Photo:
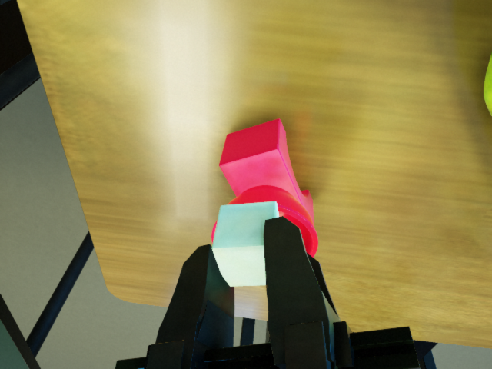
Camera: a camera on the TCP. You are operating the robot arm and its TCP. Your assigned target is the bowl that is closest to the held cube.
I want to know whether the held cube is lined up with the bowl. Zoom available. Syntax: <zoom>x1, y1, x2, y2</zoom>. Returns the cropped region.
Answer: <zoom>90, 80, 350, 340</zoom>
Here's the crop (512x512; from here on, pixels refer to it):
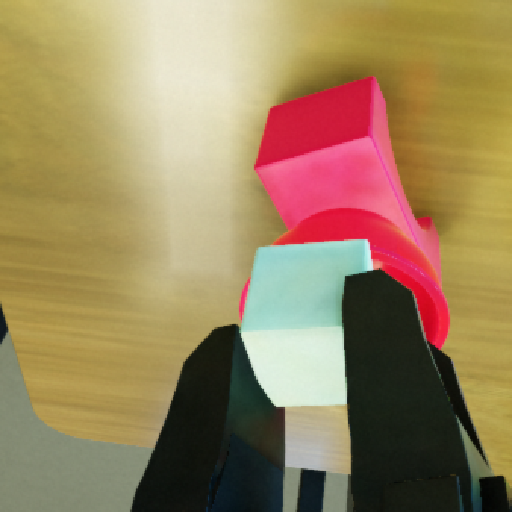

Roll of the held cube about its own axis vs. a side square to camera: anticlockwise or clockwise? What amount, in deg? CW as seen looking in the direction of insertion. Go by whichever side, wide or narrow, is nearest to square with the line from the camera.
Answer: 14° anticlockwise

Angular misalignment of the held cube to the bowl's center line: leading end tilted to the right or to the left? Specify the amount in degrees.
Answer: 1° left

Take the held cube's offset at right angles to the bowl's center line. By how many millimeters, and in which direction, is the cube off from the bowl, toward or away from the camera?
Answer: 13.5 mm toward the camera

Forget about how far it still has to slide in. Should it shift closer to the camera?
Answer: No

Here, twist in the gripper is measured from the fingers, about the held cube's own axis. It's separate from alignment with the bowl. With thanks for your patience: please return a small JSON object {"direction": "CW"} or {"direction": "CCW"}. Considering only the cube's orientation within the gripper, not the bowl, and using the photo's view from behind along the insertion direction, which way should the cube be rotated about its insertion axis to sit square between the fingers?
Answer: {"direction": "CCW"}

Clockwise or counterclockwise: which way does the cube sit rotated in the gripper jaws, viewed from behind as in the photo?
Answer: Clockwise

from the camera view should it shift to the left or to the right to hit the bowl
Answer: to the right

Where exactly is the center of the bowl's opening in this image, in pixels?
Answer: (343, 322)

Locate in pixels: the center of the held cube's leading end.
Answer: (321, 281)

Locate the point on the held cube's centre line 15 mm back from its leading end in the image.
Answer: (315, 336)

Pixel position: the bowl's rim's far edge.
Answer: (336, 379)

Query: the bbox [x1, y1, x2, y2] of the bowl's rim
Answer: [249, 255, 438, 380]

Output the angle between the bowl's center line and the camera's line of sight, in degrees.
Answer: 50

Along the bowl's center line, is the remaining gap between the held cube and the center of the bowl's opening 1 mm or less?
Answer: Yes

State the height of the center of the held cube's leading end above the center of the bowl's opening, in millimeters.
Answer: 0.8

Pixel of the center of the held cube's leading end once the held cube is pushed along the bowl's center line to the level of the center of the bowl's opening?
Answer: (321, 278)

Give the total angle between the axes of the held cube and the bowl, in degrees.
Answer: 1
